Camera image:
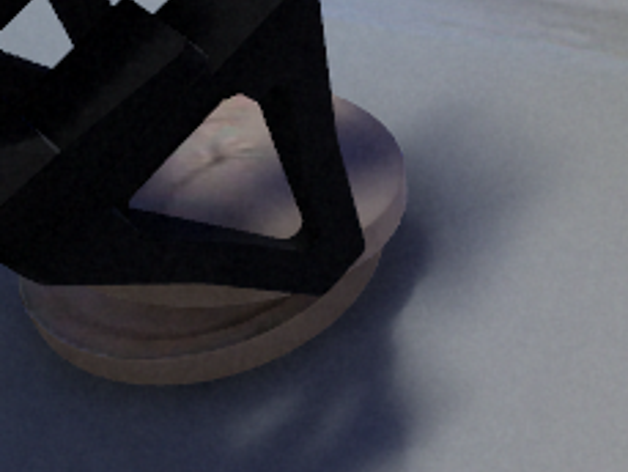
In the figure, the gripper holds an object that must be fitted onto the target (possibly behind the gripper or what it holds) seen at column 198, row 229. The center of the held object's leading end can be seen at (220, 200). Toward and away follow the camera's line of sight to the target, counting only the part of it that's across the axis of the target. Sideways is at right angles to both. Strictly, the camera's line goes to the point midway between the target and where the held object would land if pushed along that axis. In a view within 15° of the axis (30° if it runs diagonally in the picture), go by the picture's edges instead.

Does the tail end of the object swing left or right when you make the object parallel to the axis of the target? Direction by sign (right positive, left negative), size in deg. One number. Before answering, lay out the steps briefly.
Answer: Leading end at (220, 200)
10 mm back along its center line: (214, 161)
If it were straight, that would be at (204, 165)
The difference has a component of 10.8 px right
At about 4.88 px/mm, that's 10.8 / 4.88 = 2.2 mm
Its tail end leans asin(2.2 / 10) = 13° that way, so its leading end points left
Answer: -13
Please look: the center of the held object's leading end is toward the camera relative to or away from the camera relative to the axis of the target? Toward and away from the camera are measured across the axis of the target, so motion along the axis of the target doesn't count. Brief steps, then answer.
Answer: Leading end at (220, 200), target at (198, 229)
Gap along the axis ≈ 9.9 mm
Pushed straight on, it lands at (235, 233)
Its miss has a component of 16.6 px toward the camera
Scale that way ≈ 2.89 px/mm
Offset = 16.6 / 2.89 = 5.7 mm
Answer: Toward
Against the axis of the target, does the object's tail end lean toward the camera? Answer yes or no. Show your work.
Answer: Leading end at (220, 200)
10 mm back along its center line: (214, 161)
If it were straight, that would be at (204, 165)
The difference has a component of 1.8 px away from the camera
At about 2.92 px/mm, that's 1.8 / 2.92 = 0.6 mm
Its tail end leans asin(0.6 / 10) = 3° that way, so its leading end points toward the camera
Answer: No
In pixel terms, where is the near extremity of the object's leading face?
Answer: (273, 301)
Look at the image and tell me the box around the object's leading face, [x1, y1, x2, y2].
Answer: [20, 107, 407, 309]
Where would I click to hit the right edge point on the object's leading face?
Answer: (398, 169)
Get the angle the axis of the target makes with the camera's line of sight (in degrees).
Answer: 51
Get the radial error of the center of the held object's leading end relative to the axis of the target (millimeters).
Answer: 8.9
